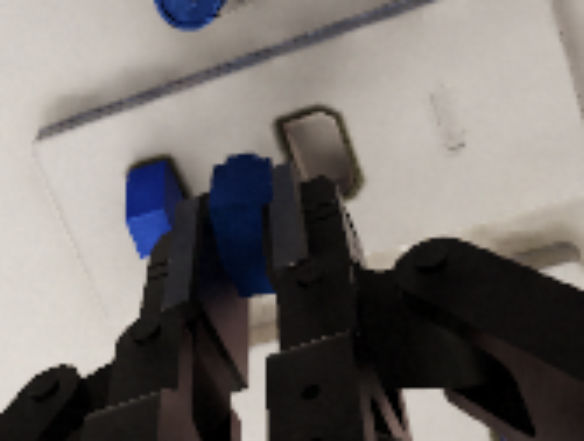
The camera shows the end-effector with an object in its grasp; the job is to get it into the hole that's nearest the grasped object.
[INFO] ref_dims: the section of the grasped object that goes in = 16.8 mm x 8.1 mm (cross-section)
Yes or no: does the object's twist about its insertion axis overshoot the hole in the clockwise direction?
Yes

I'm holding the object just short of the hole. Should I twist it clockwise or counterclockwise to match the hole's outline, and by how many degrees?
Counterclockwise, 9.7 degrees.

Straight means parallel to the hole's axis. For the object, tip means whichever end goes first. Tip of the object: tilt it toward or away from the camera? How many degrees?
Away, 6.4°

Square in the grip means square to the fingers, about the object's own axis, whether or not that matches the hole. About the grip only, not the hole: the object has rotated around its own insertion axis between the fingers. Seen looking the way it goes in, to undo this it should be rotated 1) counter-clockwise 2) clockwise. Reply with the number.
1

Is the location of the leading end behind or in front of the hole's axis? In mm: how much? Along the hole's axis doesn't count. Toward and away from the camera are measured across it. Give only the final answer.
Behind, 4.7 mm

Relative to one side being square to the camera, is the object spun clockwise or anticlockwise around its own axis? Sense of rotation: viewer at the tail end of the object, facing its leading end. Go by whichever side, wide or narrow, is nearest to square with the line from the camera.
Anticlockwise
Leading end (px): (251, 187)
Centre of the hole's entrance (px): (320, 157)
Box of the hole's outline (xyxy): [282, 114, 355, 202]
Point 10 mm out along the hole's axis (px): (320, 172)
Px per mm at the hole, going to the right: 4.6
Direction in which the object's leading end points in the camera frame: [0.07, -0.46, 0.89]
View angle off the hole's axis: 18.7°
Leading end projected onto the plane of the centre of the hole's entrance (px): (255, 169)
